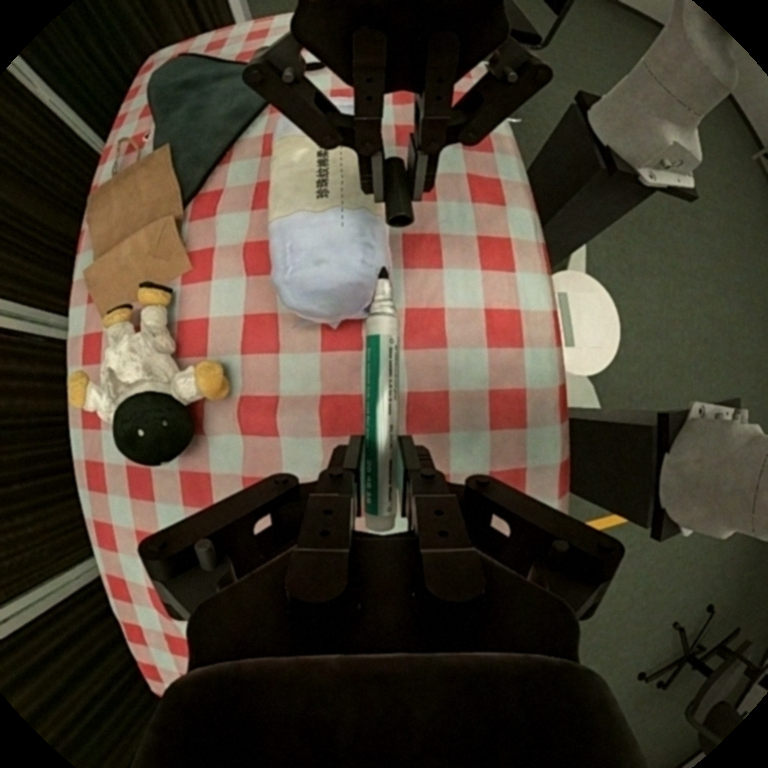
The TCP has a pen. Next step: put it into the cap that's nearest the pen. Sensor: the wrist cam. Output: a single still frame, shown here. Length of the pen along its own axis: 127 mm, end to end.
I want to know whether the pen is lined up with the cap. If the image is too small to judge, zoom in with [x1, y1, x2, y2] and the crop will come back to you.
[270, 120, 470, 320]
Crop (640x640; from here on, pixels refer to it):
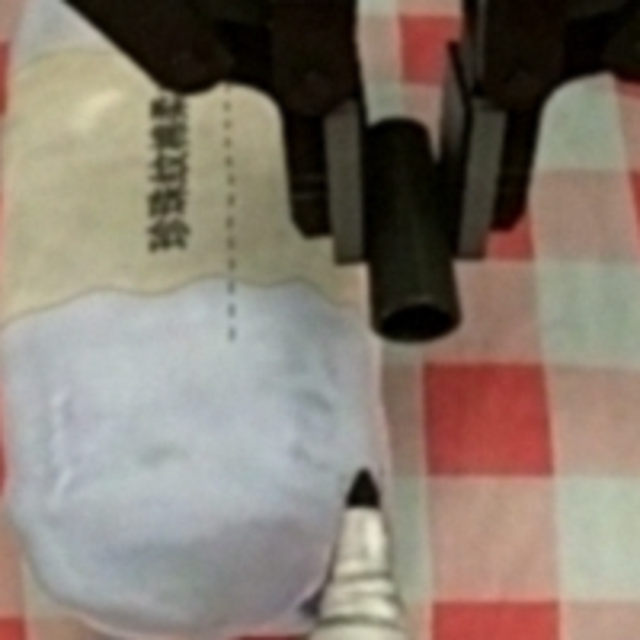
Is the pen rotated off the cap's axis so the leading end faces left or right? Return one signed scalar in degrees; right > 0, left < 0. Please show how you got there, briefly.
Leading end at [363, 469]
20 mm back along its center line: [362, 593]
If it were straight, that would be at [374, 593]
The difference has a component of 11.9 px left
At about 6.71 px/mm, that's 11.9 / 6.71 = 1.8 mm
Its back end leans asin(1.8 / 20) = 5° that way, so its leading end points right
Final answer: 5
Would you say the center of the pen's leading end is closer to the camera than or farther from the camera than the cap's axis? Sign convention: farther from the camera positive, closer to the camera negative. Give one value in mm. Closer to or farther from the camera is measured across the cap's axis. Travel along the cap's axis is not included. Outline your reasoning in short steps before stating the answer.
Leading end at [363, 469], cap at [416, 323]
Gap along the axis ≈ 32.9 mm
Pushed straight in, it lands at [348, 289]
Its miss has a component of 40.0 px closer to the camera
Scale that way ≈ 2.86 px/mm
Offset = 40.0 / 2.86 = 14.0 mm
Final answer: -14.0
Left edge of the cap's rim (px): [379, 326]
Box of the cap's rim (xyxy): [380, 305, 452, 340]
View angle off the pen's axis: 68°
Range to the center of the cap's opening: 19.6 cm
